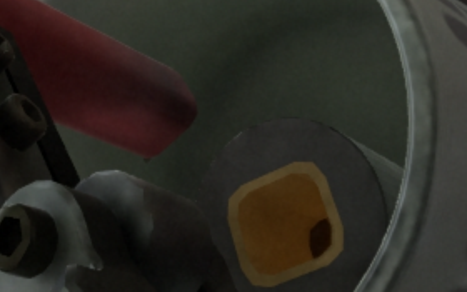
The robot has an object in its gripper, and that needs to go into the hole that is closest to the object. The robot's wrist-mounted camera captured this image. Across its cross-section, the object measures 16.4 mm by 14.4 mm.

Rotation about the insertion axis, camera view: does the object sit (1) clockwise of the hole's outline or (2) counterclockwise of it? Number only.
2
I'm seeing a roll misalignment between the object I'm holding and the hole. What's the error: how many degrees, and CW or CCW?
16° CCW
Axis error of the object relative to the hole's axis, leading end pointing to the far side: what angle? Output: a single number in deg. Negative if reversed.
-2
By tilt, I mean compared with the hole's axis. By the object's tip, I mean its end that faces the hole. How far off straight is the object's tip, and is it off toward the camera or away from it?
2°, toward the camera
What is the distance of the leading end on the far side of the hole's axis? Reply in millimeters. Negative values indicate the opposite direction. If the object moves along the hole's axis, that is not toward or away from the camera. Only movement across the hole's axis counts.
20.8
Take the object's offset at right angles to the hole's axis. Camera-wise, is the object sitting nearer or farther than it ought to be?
farther
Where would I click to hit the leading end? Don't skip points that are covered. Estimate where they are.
(159, 112)
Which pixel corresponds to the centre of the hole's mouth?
(283, 223)
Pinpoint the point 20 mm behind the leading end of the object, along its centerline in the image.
(98, 85)
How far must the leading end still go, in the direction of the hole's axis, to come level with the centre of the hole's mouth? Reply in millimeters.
24.6 mm
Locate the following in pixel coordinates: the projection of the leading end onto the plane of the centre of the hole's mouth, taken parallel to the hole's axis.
(219, 141)
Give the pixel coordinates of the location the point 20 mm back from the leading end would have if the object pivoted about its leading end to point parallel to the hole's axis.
(101, 85)
